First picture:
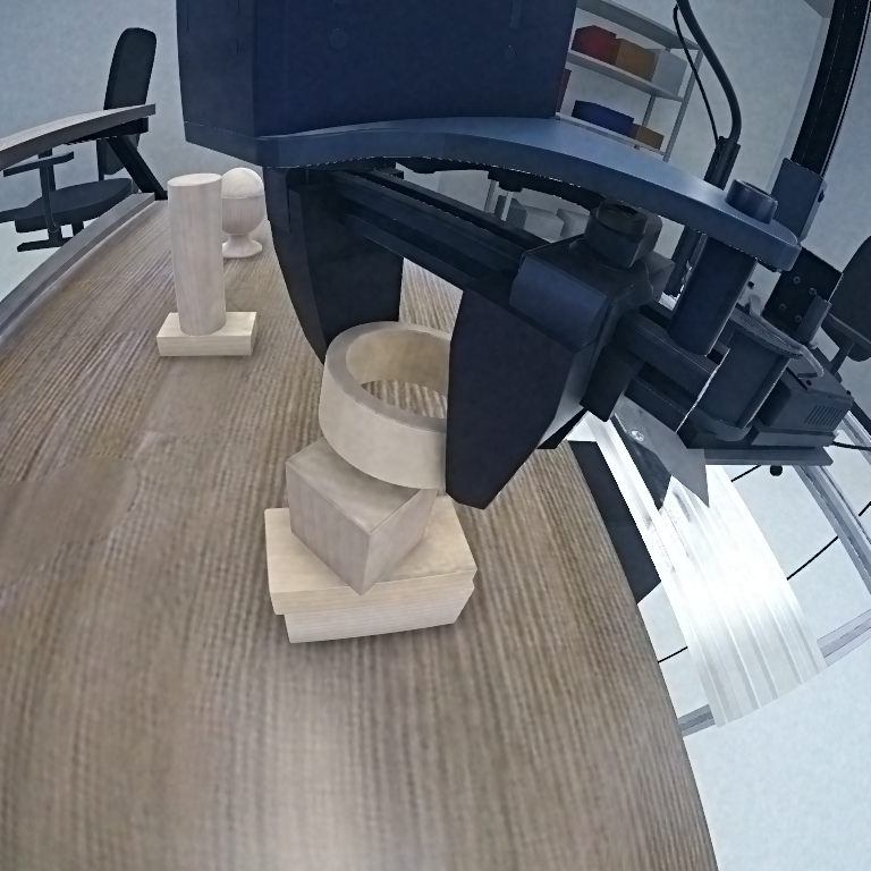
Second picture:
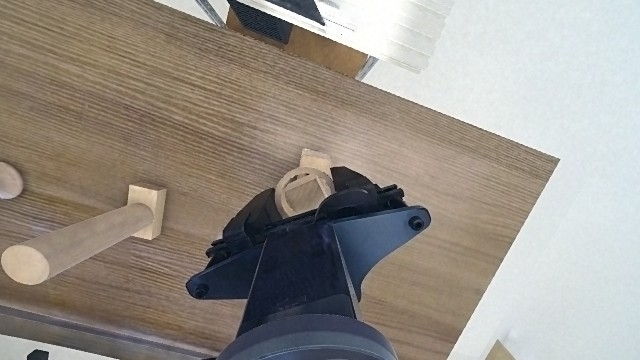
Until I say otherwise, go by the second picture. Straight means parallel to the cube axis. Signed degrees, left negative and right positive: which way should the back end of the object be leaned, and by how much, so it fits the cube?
+2°

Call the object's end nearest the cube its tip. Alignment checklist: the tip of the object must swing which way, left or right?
left

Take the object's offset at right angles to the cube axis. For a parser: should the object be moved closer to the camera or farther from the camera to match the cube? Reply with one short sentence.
It should be moved farther from the camera.

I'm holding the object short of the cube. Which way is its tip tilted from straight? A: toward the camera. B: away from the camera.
B

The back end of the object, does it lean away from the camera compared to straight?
No

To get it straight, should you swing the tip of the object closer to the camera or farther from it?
closer
